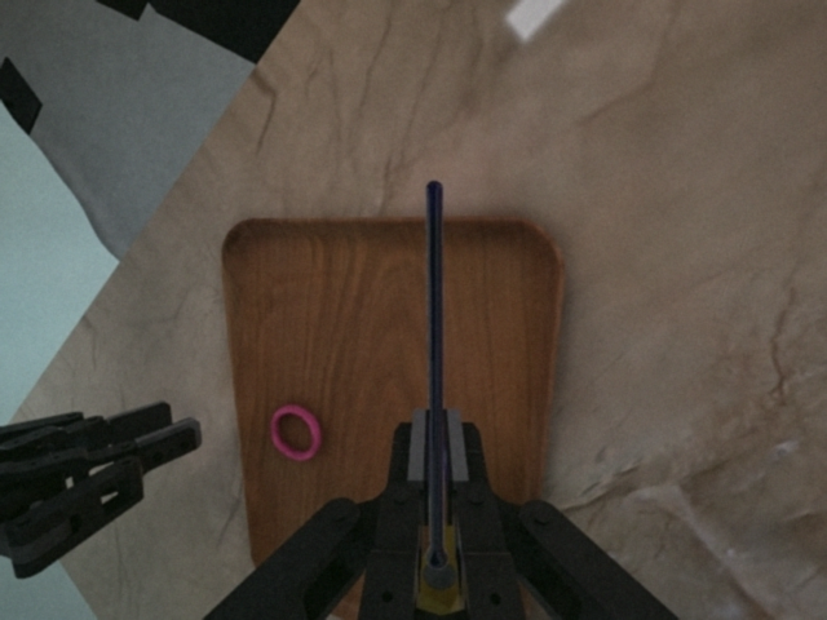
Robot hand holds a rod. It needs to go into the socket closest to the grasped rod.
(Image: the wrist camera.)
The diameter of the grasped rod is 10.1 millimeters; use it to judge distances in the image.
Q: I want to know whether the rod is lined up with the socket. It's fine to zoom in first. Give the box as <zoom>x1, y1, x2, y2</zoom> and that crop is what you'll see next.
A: <zoom>320, 430, 510, 620</zoom>
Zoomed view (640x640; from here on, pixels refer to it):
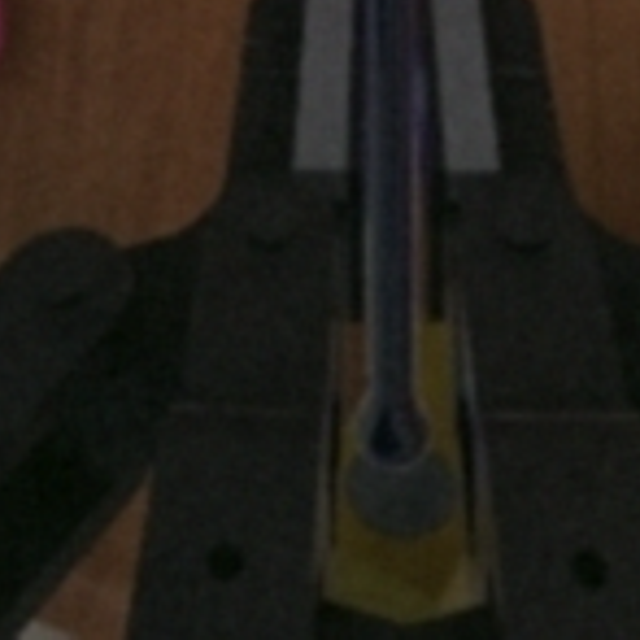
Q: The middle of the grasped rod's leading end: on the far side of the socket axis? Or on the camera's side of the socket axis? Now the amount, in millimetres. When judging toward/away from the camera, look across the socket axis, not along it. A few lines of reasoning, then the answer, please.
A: Leading end at (393, 453), socket at (400, 486)
Gap along the axis ≈ 14.8 mm
Pushed straight in, it lands at (389, 545)
Its miss has a component of 60.2 px towards the camera
Scale that way ≈ 6.51 px/mm
Offset = 60.2 / 6.51 = 9.2 mm
Answer: camera's side, 9.2 mm
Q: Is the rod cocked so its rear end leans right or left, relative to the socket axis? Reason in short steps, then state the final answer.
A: Leading end at (393, 453)
50 mm back along its center line: (390, 111)
If it were straight, that would be at (406, 113)
The difference has a component of 15.8 px left
At about 8.16 px/mm, that's 15.8 / 8.16 = 1.9 mm
Its rear end leans asin(1.9 / 50) = 2° that way, so its leading end points right
Answer: left
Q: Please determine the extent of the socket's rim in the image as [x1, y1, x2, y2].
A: [348, 442, 453, 534]
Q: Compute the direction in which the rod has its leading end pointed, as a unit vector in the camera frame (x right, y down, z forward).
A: [0.02, 0.98, 0.21]
